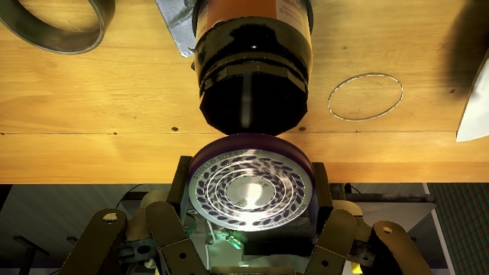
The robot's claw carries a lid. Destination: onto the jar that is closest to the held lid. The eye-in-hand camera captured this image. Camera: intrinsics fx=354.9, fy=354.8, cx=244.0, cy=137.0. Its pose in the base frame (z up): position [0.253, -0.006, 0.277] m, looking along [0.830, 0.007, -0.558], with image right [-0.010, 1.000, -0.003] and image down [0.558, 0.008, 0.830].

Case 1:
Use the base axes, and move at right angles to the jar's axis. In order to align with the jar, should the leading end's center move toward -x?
Yes

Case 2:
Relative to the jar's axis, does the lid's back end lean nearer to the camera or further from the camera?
Nearer

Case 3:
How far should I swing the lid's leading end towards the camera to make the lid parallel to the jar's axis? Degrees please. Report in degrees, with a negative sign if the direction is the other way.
+15.5

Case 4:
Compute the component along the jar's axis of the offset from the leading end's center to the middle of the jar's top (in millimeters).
37.8

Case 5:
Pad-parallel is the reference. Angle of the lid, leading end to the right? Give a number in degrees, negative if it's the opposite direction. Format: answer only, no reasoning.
+0.2

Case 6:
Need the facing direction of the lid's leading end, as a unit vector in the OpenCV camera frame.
[0.01, -0.65, 0.76]

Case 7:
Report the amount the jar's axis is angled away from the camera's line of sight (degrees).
51.6

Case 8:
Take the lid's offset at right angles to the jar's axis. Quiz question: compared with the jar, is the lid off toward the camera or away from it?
Away from it

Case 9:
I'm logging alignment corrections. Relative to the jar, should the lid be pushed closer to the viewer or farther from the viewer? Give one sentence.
It should be pushed closer to the viewer.

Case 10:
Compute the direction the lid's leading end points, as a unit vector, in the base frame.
[0.27, 0.01, -0.96]

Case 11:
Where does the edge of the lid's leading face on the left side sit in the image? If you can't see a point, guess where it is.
(187, 181)

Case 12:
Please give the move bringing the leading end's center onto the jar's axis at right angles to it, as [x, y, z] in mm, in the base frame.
[-12.2, 2.1, 0.0]

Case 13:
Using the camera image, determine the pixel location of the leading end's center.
(250, 180)

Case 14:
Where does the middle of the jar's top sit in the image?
(254, 109)

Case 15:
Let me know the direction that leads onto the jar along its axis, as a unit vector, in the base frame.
[0.00, 0.00, -1.00]

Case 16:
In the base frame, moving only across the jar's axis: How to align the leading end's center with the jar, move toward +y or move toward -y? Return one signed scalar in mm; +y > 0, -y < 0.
+2.1

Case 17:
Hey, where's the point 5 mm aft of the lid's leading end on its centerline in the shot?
(250, 188)

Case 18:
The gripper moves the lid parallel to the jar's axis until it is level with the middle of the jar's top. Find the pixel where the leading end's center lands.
(249, 122)
